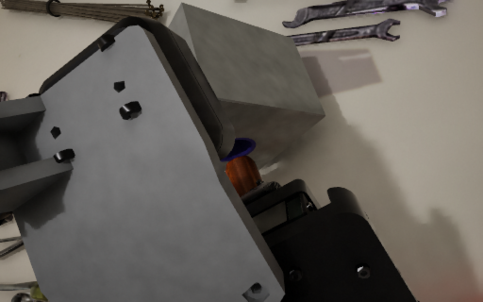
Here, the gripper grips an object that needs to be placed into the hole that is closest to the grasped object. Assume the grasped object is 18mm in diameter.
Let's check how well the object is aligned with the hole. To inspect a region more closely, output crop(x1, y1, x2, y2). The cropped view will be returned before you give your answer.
crop(180, 110, 280, 210)
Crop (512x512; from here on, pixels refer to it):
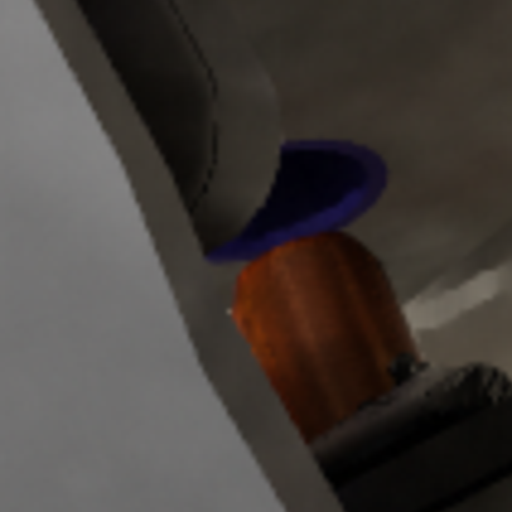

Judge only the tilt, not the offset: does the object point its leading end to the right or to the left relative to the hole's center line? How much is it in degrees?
left, 7°

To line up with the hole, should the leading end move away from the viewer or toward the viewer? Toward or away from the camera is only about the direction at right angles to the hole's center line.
toward

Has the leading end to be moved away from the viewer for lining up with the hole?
no
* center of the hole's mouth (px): (266, 204)
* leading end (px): (296, 266)
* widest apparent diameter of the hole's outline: 216 px
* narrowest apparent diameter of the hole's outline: 93 px
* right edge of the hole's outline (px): (371, 174)
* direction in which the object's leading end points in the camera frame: [-0.36, -0.83, 0.42]
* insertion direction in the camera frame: [-0.26, -0.87, 0.43]
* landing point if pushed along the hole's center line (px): (281, 217)
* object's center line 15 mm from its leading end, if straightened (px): (331, 391)
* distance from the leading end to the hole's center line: 4.4 mm
